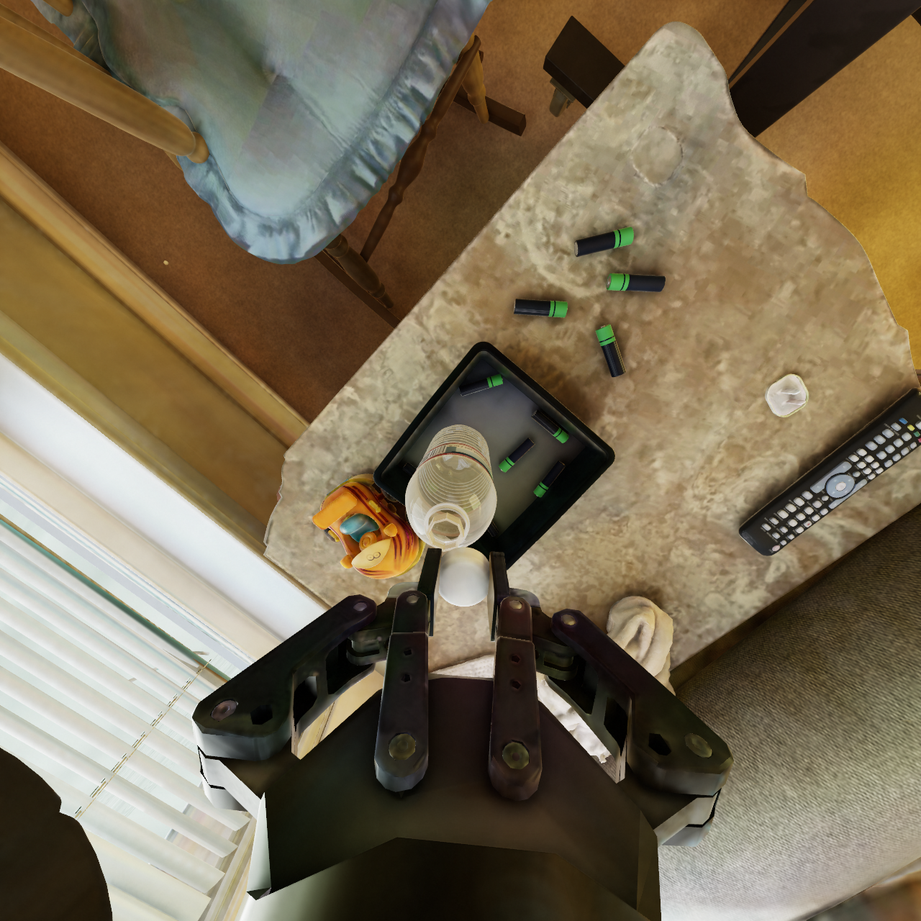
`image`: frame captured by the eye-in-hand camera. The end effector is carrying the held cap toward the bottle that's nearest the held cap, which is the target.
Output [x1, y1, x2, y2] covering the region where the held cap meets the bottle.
[400, 490, 550, 640]
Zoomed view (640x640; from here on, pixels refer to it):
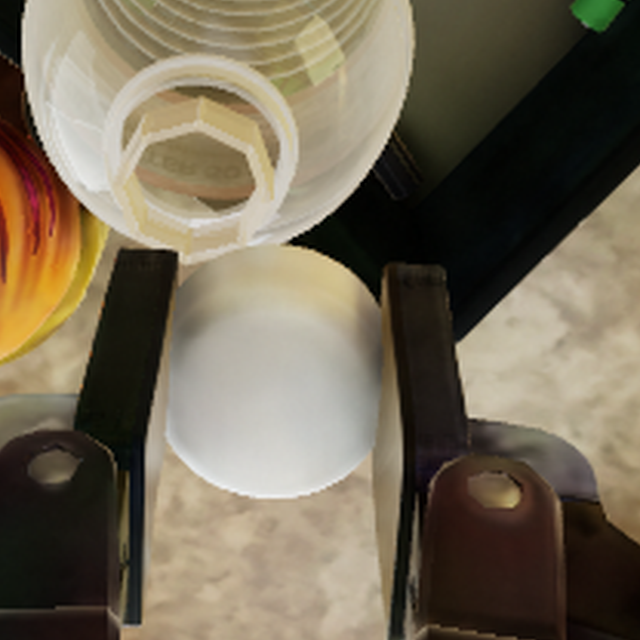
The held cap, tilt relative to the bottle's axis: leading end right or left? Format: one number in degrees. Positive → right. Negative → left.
0
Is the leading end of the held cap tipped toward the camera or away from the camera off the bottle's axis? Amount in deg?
away, 2°
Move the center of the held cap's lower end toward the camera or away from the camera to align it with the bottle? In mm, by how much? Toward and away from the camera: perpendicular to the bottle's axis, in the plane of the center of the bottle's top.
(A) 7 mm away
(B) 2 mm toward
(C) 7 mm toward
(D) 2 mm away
B
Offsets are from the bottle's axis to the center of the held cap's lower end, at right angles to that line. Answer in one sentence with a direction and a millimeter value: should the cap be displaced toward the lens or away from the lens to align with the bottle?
It should be displaced 2 mm toward the lens.
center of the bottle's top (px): x=192, y=193
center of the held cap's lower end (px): x=273, y=348
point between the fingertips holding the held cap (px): x=274, y=329
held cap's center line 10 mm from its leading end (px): x=271, y=397
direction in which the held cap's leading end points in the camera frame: [0.03, -0.25, 0.97]
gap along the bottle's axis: 31 mm
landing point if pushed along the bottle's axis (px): x=279, y=218
